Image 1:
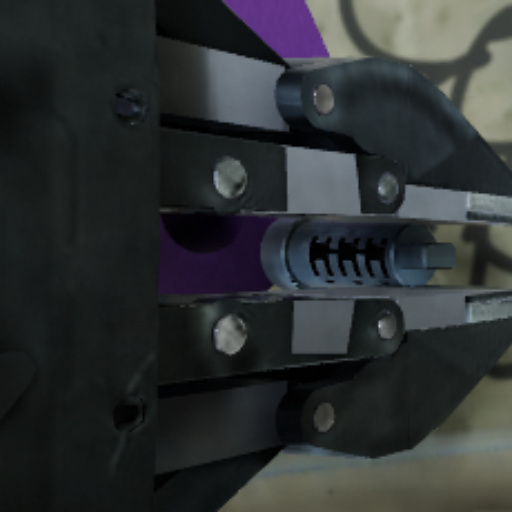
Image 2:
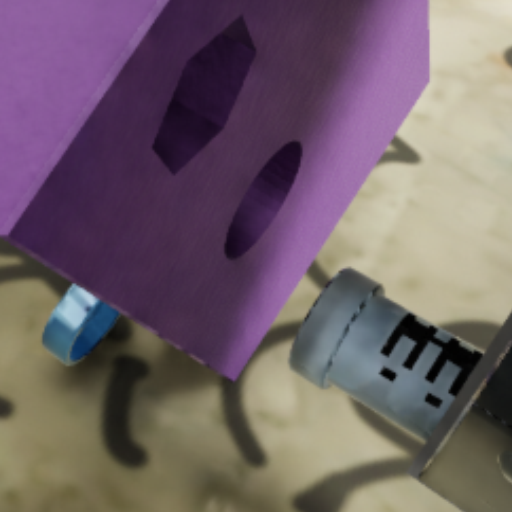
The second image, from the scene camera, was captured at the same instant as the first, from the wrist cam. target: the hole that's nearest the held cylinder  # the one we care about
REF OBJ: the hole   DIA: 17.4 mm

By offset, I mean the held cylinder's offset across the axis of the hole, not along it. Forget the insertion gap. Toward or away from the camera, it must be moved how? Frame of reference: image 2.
Away from the camera
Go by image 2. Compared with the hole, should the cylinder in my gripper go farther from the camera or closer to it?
It should go farther from the camera.
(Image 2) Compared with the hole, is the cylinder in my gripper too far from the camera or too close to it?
It's too close to the camera.
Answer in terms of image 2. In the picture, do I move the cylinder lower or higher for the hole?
Move it higher in the picture.
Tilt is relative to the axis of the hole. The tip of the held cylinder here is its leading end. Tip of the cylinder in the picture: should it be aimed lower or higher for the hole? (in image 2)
higher
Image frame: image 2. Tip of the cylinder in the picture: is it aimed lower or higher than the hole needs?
lower
